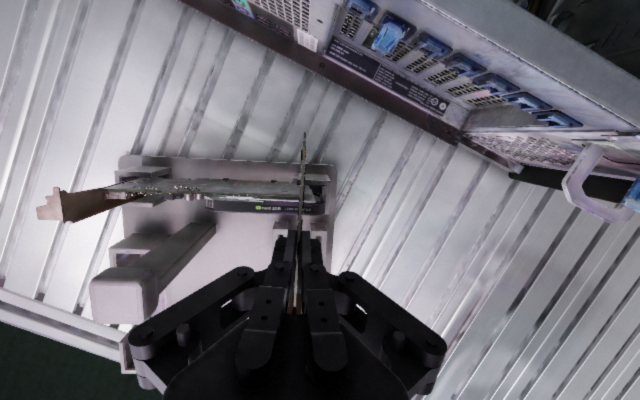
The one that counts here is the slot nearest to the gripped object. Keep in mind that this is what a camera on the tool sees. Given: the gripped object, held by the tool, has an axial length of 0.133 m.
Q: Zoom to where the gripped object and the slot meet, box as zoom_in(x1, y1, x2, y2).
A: zoom_in(170, 130, 420, 380)
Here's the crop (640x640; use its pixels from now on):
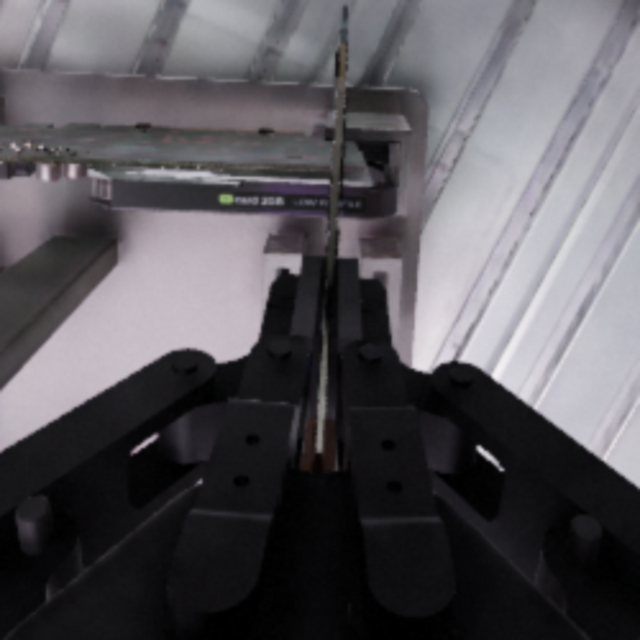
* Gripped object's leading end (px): (320, 408)
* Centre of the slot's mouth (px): (318, 446)
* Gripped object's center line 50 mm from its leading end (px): (327, 303)
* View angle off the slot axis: 42 degrees
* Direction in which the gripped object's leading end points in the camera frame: [-0.09, 0.77, 0.63]
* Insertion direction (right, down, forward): [-0.08, 0.87, 0.48]
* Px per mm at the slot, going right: 3.0
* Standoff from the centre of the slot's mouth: 24 mm
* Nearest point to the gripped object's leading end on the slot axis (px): (321, 394)
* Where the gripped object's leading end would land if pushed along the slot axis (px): (318, 460)
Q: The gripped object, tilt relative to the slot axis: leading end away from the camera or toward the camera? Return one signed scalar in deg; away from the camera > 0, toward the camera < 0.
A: 11
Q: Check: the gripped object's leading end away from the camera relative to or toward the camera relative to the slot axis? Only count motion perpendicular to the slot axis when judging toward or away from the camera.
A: Toward
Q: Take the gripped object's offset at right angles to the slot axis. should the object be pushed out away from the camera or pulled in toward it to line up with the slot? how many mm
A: pushed out away from the camera, 6 mm
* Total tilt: 11 degrees
